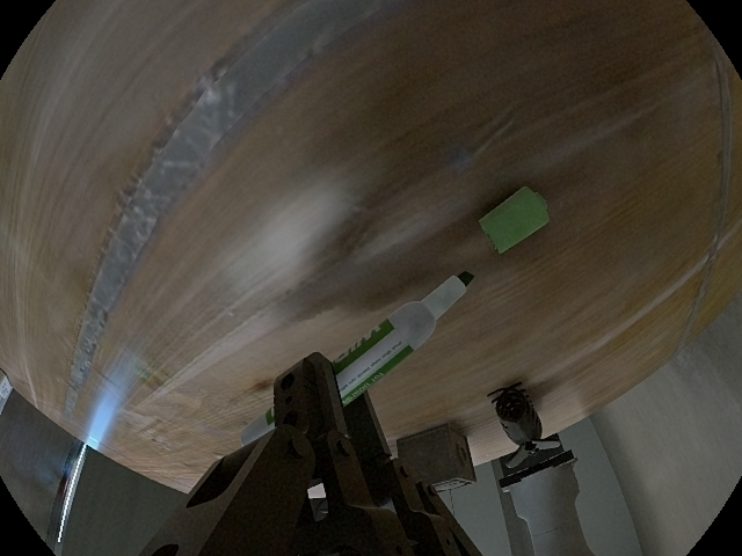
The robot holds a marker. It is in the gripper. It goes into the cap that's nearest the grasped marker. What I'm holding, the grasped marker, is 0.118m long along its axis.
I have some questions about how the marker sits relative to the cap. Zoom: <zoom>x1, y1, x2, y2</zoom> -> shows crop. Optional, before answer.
<zoom>380, 180, 560, 360</zoom>
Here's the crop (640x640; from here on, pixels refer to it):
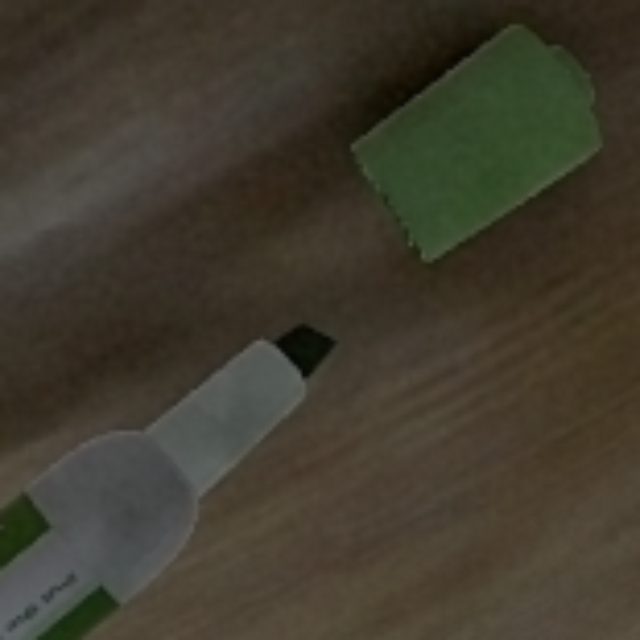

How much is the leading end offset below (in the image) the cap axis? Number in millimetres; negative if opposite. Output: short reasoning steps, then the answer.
Leading end at (331, 332), cap at (388, 205)
Gap along the axis ≈ 13.2 mm
Pushed straight in, it lands at (430, 265)
Its miss has a component of 73.2 px toward the bottom of the picture
Scale that way ≈ 9.13 px/mm
Offset = 73.2 / 9.13 = 8.0 mm
Answer: 8.0

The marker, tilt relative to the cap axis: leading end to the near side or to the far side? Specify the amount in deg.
far side, 20°

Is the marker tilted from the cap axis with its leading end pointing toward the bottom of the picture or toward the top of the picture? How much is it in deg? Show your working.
Leading end at (331, 332)
30 mm back along its center line: (123, 513)
If it were straight, that would be at (112, 473)
The difference has a component of 35.2 px toward the bottom of the picture
At about 8.93 px/mm, that's 35.2 / 8.93 = 3.9 mm
Its rear end leans asin(3.9 / 30) = 7° that way, so its leading end points toward the top of the picture
Answer: up, 7°

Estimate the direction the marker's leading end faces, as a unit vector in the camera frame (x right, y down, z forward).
[0.77, -0.64, 0.00]
